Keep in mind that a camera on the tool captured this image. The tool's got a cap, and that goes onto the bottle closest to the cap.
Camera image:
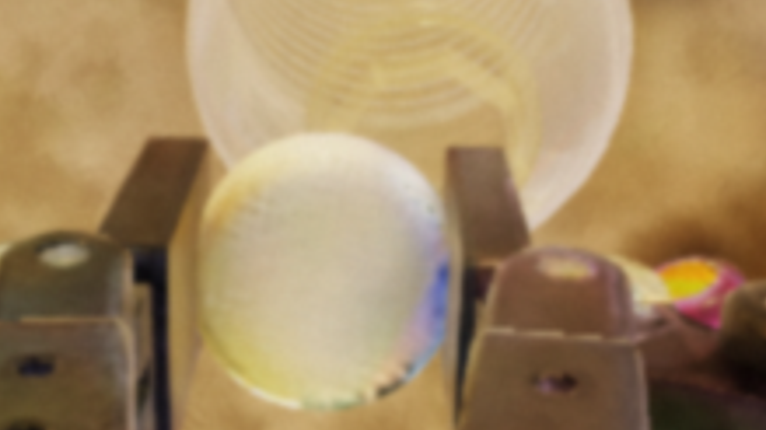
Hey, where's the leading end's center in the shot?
(325, 258)

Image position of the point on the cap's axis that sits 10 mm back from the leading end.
(322, 287)

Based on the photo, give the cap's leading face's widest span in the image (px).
260

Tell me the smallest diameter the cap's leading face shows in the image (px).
247

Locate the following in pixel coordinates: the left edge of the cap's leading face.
(195, 269)

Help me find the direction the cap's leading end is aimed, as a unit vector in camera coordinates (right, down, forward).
[0.00, -0.23, 0.97]

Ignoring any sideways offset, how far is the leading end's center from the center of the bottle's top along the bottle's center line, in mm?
10.9 mm

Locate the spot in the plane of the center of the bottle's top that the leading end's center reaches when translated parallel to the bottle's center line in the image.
(324, 219)

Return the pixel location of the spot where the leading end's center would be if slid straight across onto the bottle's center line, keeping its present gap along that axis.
(436, 196)

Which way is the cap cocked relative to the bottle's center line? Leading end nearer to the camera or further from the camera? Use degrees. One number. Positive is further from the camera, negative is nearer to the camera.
+8

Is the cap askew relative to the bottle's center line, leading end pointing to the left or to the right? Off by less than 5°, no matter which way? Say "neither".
neither

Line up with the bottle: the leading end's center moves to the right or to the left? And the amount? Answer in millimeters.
13.0 mm right

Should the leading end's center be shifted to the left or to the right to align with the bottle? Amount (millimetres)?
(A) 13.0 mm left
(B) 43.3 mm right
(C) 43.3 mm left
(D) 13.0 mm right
D

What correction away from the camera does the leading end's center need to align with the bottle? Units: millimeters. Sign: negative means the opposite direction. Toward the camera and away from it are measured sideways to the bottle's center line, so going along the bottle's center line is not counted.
-6.3

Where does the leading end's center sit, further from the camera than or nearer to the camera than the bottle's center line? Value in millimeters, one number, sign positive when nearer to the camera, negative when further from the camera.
-6.3
